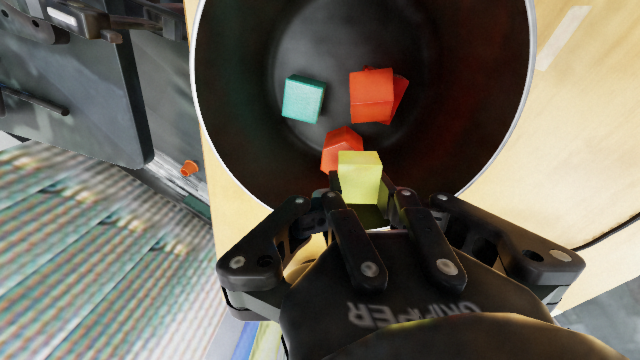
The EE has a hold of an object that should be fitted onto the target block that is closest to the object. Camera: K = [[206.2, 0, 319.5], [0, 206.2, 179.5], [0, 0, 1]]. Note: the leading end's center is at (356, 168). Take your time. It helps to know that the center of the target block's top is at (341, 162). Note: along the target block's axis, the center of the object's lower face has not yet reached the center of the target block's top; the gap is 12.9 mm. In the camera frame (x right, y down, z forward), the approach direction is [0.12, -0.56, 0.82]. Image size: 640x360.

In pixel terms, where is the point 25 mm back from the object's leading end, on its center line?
(358, 183)

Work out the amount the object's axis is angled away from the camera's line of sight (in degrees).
26°

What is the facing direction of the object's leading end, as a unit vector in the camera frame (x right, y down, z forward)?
[0.08, -0.49, 0.87]

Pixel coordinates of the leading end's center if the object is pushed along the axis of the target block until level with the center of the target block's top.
(355, 161)

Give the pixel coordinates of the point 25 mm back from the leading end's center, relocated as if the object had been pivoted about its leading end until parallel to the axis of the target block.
(356, 186)

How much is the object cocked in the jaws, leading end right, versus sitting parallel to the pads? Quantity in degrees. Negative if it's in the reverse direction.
5

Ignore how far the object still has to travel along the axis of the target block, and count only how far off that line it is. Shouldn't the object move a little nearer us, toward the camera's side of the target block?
No

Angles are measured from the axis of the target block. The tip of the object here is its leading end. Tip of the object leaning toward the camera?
No

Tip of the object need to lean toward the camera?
Yes

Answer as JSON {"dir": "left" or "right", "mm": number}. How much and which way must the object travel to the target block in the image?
{"dir": "left", "mm": 13}
